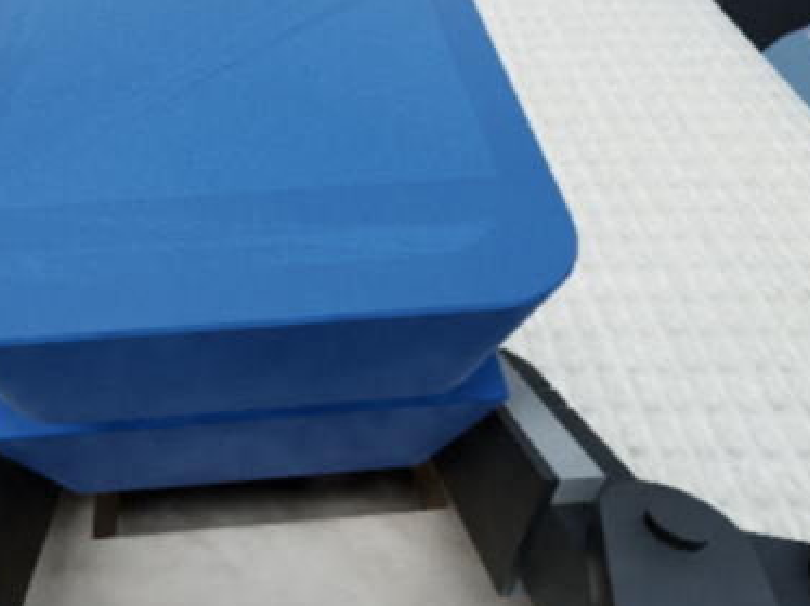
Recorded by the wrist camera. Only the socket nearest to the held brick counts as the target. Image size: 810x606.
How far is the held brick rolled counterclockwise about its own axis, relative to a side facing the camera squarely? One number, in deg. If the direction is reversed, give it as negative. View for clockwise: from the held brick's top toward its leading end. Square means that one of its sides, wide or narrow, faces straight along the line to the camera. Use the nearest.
+1

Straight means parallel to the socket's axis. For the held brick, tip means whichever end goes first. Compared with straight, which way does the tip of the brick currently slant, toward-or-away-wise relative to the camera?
Away from the camera

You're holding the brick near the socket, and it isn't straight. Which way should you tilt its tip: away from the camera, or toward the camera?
toward

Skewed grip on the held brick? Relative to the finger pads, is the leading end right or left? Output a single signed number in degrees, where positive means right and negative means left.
0

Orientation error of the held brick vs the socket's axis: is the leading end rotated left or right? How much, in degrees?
Left, 1 degree

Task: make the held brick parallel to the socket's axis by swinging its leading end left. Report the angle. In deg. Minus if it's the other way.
-1

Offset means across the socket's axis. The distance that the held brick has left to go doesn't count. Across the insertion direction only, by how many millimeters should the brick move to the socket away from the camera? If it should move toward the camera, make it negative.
-7 mm

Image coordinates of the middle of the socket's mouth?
x=257, y=365

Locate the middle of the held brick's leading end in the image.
x=239, y=328

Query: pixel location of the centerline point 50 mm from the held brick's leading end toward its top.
x=228, y=137

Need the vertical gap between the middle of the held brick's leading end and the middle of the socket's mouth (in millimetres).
4 mm

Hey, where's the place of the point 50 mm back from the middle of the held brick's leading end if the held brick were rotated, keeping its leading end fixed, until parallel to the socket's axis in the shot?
x=220, y=116

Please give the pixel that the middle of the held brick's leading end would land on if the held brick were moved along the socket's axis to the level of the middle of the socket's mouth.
x=240, y=337

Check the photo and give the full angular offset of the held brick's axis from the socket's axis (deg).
5 degrees
